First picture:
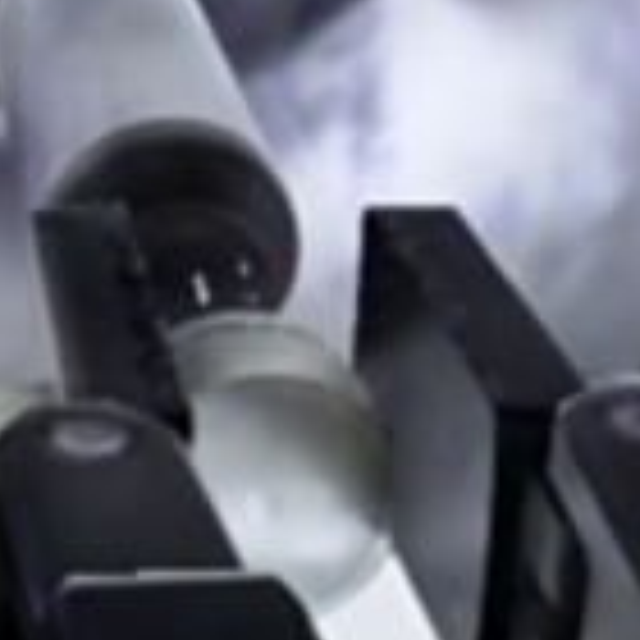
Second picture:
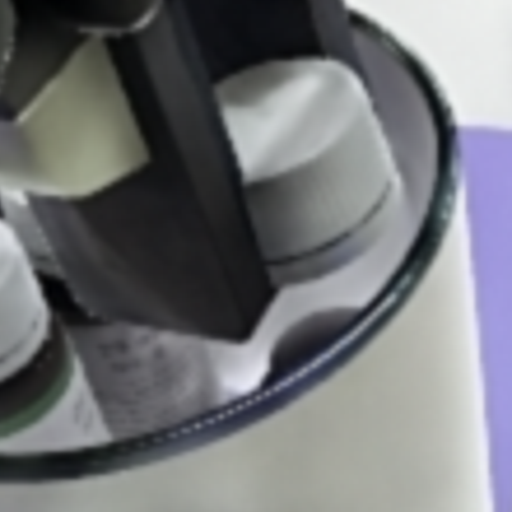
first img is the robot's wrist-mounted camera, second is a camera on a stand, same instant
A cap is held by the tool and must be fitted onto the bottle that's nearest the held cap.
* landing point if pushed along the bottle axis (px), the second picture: (333, 357)
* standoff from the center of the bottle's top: 22.2 mm
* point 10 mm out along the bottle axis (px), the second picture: (324, 297)
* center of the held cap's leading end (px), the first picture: (233, 439)
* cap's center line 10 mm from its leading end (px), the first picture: (256, 489)
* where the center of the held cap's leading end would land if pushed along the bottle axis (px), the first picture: (186, 305)
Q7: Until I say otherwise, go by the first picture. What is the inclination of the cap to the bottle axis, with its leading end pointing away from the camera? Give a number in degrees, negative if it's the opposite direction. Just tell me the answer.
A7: 9.9
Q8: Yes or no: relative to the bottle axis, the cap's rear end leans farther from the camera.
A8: no
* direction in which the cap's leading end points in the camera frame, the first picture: [-0.06, -0.32, 0.95]
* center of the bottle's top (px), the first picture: (189, 308)
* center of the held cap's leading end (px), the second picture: (303, 217)
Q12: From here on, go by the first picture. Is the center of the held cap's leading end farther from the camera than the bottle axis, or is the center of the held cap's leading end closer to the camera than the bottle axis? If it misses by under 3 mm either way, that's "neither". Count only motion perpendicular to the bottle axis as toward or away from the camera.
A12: neither
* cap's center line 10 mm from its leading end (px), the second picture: (271, 143)
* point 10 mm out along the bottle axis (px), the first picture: (209, 365)
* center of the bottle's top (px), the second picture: (336, 356)
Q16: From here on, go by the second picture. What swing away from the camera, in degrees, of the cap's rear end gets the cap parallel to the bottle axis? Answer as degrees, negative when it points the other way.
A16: -4.6
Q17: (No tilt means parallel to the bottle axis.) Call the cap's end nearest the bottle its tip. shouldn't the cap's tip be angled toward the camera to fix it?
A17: no
